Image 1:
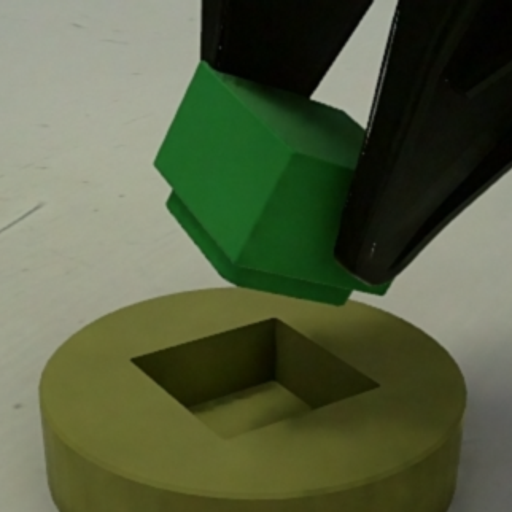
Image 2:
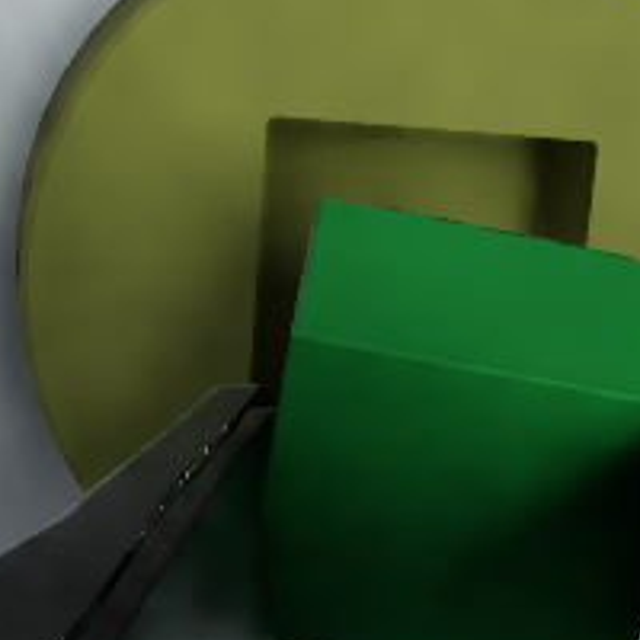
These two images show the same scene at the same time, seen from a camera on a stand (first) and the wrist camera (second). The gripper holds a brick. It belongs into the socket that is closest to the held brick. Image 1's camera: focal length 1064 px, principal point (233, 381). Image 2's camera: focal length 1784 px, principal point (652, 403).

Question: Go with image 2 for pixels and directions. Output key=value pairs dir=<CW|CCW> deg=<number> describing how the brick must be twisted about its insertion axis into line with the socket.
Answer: dir=CCW deg=4

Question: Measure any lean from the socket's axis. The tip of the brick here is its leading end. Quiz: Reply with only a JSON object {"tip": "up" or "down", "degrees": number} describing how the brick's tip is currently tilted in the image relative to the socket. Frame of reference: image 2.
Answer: {"tip": "up", "degrees": 20}

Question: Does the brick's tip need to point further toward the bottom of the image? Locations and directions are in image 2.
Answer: Yes

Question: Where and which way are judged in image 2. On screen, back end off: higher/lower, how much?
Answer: Lower, 20°

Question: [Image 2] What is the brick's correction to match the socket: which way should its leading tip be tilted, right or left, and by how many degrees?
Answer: Left, 16 degrees

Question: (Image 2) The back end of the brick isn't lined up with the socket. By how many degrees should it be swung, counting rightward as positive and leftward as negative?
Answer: +16°

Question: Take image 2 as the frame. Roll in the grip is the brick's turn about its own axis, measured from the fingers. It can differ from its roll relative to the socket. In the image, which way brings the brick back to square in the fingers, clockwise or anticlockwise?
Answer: anticlockwise
